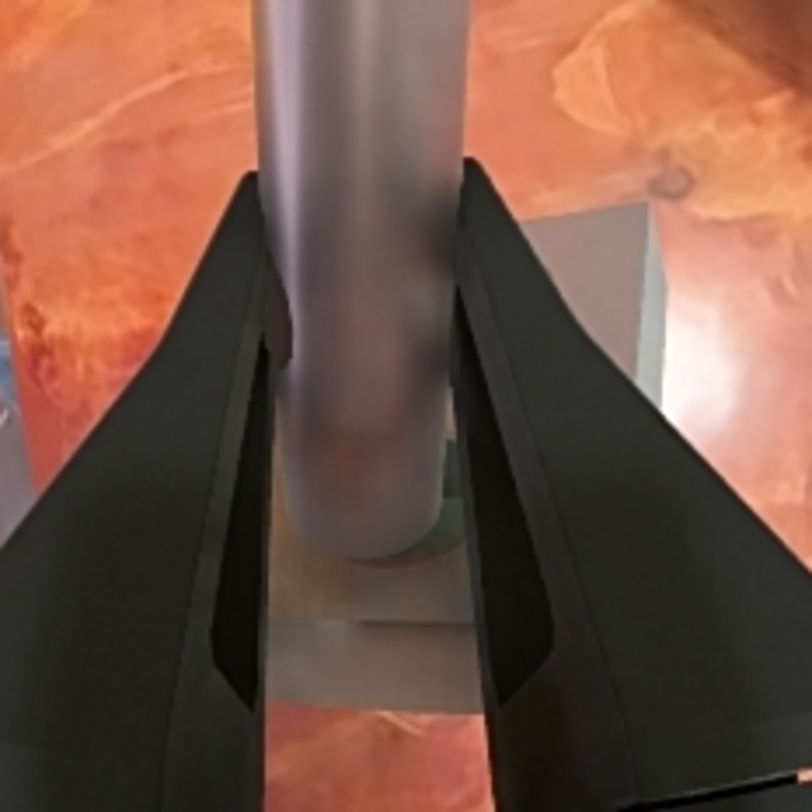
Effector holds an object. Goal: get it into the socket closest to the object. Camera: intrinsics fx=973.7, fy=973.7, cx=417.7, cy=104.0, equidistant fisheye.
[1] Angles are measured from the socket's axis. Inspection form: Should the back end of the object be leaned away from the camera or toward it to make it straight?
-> The back end should be leaned 13° away from the camera.

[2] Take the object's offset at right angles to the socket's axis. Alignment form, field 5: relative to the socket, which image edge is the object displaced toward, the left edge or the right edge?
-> Left edge

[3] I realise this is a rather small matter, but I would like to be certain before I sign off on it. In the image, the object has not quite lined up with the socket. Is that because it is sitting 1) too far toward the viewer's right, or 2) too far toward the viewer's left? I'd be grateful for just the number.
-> 2

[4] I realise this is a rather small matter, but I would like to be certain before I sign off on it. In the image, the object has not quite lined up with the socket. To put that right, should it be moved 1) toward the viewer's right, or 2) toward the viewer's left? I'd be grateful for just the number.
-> 1

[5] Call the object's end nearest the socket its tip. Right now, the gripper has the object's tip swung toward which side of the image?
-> Left

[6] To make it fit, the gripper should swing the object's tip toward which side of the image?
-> Right

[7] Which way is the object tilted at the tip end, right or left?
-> Left

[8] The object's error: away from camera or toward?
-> Toward the camera.

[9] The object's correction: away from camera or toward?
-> Away from the camera.

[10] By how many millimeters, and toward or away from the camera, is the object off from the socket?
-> 3.8 mm toward the camera.
